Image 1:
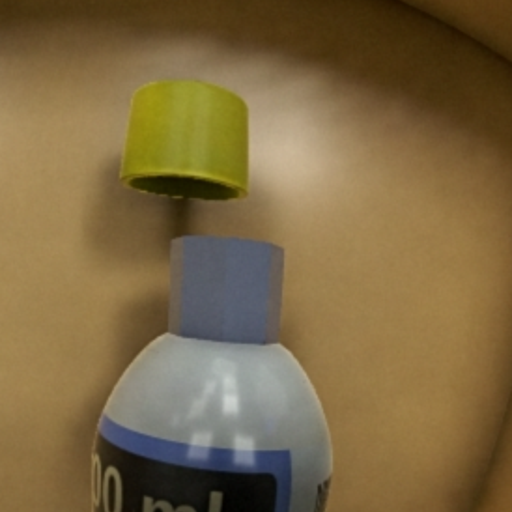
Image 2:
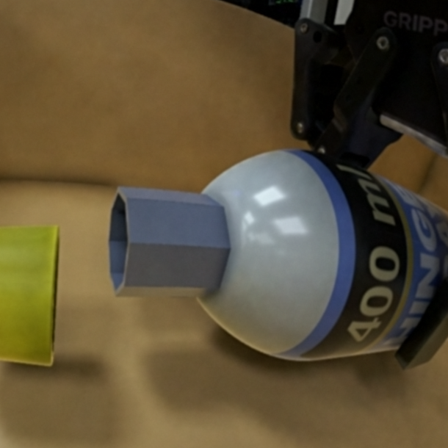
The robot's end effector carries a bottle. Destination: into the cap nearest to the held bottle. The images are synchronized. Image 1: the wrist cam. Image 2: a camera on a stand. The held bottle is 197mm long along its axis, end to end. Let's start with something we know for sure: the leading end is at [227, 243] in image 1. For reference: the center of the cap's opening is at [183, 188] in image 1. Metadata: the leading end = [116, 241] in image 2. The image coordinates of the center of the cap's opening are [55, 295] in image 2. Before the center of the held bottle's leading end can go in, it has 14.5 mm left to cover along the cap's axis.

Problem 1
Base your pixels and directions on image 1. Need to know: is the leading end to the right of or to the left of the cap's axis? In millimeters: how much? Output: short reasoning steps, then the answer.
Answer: Leading end at [227, 243], cap at [183, 188]
Gap along the axis ≈ 14.5 mm
Pushed straight in, it lands at [232, 188]
Its miss has a component of 49.0 px to the right
Scale that way ≈ 3.96 px/mm
Offset = 49.0 / 3.96 = 12.4 mm
So: right, 12.4 mm
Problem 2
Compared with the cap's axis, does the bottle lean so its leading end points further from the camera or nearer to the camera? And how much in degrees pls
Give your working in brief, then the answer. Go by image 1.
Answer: Leading end at [227, 243]
50 mm back along its center line: [215, 432]
If it were straight, that would be at [204, 429]
The difference has a component of 0.9 px nearer to the camera
At about 1.08 px/mm, that's 0.9 / 1.08 = 0.8 mm
Its rear end leans asin(0.8 / 50) = 1° that way, so its leading end points further from the camera
So: further, 1°
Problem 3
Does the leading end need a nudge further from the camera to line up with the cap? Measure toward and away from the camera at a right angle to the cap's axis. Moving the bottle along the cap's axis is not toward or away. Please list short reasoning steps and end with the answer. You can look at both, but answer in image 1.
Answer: Image 1: leading end at [227, 243], cap at [183, 188]
Image 2: leading end at [116, 241], cap at [55, 295]
Let g be the gap along the axis, d the offset away from image 1's camera, and s the offset to the right in image 1
s ≈ 12.4 mm
In image 1 it looks 12.7 mm out along the axis: 0.98 g + 0.19 d - 0.01 s = 12.7
In image 2 it looks -14.5 mm across the axis (down is positive): 0.63 d - 0.78 s = -14.5
Solving: g = 14.6 mm, d = -7.7 mm
So: yes
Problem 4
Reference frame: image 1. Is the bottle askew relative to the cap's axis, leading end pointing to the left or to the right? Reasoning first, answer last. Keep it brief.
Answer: Leading end at [227, 243]
50 mm back along its center line: [215, 432]
If it were straight, that would be at [204, 429]
The difference has a component of 11.4 px to the right
At about 3.7 px/mm, that's 11.4 / 3.7 = 3.1 mm
Its rear end leans asin(3.1 / 50) = 4° that way, so its leading end points to the left
So: left
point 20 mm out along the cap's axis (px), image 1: [177, 259]
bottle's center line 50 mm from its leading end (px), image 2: [278, 252]
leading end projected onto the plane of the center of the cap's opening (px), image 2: [59, 237]
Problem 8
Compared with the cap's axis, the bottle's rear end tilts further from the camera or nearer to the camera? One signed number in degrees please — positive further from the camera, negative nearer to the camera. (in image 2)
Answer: 2
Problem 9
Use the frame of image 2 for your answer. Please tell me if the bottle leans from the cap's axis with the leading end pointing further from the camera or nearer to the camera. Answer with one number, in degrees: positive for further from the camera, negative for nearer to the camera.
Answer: -2
